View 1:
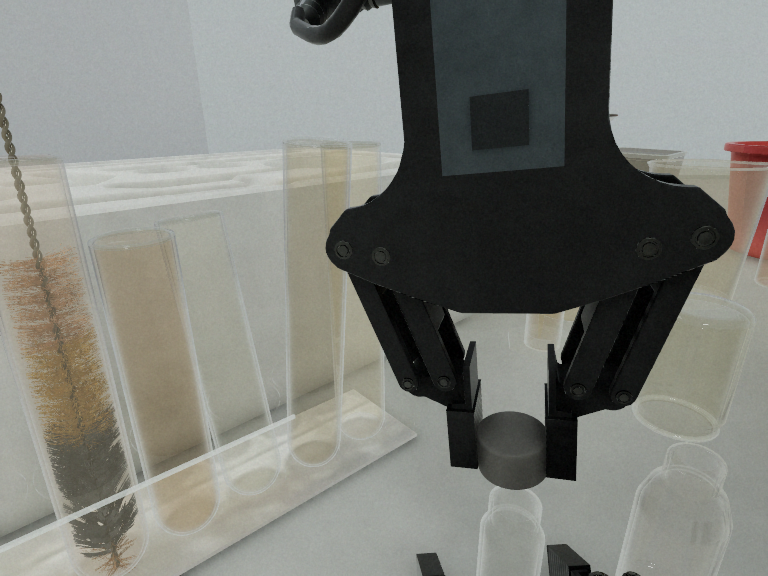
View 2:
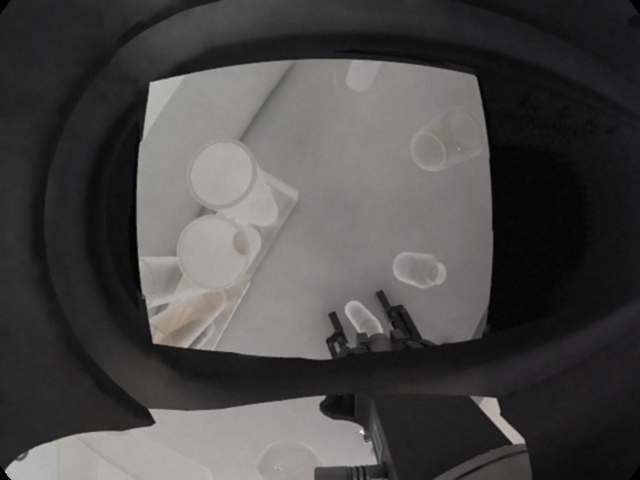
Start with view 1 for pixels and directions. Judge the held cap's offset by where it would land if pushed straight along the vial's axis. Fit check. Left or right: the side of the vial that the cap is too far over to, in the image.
Left

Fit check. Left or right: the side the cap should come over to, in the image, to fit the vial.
Right

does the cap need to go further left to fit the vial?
no

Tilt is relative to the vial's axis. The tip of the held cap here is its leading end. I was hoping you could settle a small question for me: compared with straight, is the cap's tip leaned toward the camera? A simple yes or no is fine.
No

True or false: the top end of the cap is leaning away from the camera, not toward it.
False

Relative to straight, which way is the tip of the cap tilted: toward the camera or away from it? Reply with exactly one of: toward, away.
away

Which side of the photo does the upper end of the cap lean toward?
The left.

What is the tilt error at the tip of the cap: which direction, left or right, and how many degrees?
Right, 5°

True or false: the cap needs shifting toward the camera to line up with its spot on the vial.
False
